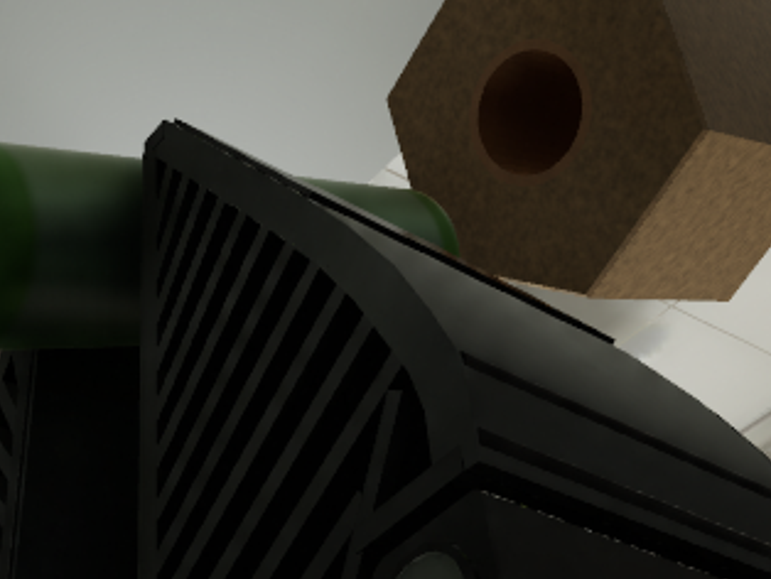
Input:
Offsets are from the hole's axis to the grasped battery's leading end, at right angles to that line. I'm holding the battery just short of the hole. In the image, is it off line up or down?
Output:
down
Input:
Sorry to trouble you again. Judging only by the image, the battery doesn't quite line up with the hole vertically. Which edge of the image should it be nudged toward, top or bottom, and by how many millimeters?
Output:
Top, 18 mm
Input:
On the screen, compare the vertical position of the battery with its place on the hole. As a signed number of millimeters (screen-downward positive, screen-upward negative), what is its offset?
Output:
+18 mm
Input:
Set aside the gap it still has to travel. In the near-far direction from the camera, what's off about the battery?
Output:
It's too near the camera.
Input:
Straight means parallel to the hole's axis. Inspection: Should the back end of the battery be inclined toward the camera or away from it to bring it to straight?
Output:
The back end should be inclined 2° away from the camera.
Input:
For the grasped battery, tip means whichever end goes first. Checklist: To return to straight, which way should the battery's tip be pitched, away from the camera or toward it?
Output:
The tip should be pitched 2° toward the camera.
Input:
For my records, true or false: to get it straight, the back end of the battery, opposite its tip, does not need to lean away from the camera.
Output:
False
